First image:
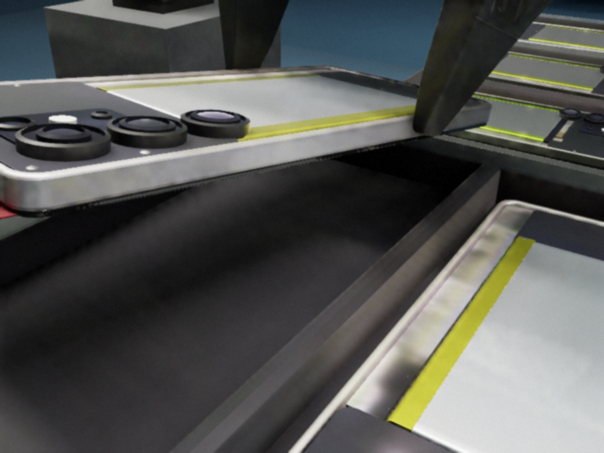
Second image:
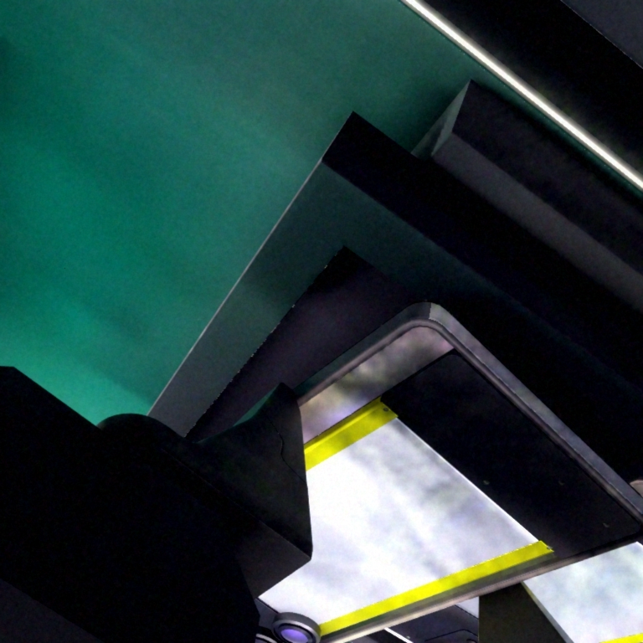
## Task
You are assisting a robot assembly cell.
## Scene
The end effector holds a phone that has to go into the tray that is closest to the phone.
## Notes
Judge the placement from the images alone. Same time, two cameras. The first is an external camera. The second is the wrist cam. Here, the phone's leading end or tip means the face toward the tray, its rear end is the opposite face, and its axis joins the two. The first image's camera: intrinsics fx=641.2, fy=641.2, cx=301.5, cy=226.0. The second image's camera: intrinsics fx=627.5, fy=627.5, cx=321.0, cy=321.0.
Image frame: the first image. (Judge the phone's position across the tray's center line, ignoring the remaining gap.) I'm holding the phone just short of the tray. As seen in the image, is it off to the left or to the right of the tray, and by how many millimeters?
To the right, 5.2 mm

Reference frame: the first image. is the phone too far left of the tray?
no

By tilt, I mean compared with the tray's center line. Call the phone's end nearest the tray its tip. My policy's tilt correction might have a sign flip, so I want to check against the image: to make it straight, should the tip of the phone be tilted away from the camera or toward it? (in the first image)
The tip should be tilted away from the camera.

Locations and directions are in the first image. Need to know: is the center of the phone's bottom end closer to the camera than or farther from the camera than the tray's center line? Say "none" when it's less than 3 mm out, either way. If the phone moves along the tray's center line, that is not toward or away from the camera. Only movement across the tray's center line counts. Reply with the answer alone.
farther

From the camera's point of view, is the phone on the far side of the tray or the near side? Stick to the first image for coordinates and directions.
The far side

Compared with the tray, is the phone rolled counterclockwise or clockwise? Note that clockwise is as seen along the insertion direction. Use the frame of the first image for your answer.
clockwise

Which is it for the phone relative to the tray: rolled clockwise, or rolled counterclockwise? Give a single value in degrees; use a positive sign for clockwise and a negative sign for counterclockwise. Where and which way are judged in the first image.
9.6

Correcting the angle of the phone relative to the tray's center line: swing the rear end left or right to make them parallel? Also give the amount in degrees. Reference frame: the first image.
6.0 degrees left

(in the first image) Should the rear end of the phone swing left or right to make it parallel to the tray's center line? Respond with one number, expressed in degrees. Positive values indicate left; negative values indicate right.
6.0
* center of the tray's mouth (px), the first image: [221, 226]
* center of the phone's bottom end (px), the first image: [234, 123]
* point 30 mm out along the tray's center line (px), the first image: [215, 128]
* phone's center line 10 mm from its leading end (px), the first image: [236, 89]
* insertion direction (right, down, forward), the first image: [-0.01, 0.88, 0.48]
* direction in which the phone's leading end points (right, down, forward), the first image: [-0.10, 0.92, 0.37]
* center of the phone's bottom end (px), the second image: [301, 533]
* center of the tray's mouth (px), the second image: [320, 483]
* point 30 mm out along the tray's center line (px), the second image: [290, 565]
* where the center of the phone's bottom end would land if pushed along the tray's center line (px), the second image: [328, 461]
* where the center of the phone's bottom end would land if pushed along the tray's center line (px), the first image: [237, 204]
